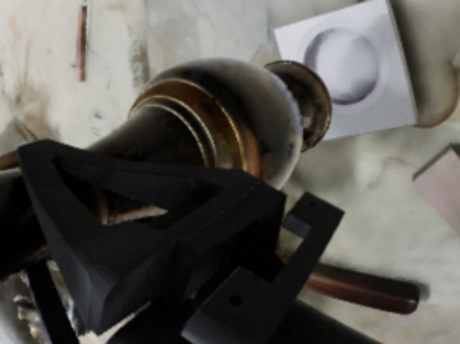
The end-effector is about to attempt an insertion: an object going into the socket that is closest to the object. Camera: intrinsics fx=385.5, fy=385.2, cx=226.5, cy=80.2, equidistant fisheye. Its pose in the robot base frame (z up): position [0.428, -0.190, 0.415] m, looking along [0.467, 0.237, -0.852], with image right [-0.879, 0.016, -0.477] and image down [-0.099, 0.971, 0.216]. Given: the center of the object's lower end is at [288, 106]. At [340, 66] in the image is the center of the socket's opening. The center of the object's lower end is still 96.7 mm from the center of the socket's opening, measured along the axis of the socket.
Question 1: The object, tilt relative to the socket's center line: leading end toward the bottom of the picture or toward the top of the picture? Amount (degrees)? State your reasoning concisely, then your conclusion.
Leading end at [288, 106]
50 mm back along its center line: [259, 119]
If it were straight, that would be at [264, 126]
The difference has a component of 5.8 px toward the top of the picture
At about 1.3 px/mm, that's 5.8 / 1.3 = 4.5 mm
Its tail end leans asin(4.5 / 50) = 5° that way, so its leading end points toward the bottom of the picture
Answer: down, 5°
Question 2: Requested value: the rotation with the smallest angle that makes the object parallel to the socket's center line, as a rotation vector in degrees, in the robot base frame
[-5, -4, 0]
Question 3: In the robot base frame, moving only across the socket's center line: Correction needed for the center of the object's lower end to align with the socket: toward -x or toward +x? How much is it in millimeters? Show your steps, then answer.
Move to the right ≈ 23.1 mm, along [-1.00, 0.02, 0.00]
Move toward the bottom of the picture ≈ -18.6 mm, along [0.02, 1.00, 0.00]
x: 23.1 × -1.0 + -18.6 × 0.02 = -23.5 mm
Answer: -x, 23.5 mm
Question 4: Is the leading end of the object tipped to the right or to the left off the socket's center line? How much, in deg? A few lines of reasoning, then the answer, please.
Leading end at [288, 106]
50 mm back along its center line: [259, 119]
If it were straight, that would be at [264, 126]
The difference has a component of 5.0 px to the left
At about 1.29 px/mm, that's 5.0 / 1.29 = 3.9 mm
Its tail end leans asin(3.9 / 50) = 4° that way, so its leading end points to the right
Answer: right, 4°
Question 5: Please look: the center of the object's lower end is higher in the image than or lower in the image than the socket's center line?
lower
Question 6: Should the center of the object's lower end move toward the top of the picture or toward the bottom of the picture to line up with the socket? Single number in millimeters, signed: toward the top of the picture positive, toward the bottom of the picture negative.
+18.6
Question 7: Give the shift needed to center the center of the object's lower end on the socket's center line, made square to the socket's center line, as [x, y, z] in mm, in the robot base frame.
[-23.4, -18.2, 0.0]
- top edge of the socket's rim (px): [343, 27]
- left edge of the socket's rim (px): [303, 62]
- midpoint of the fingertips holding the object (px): [28, 193]
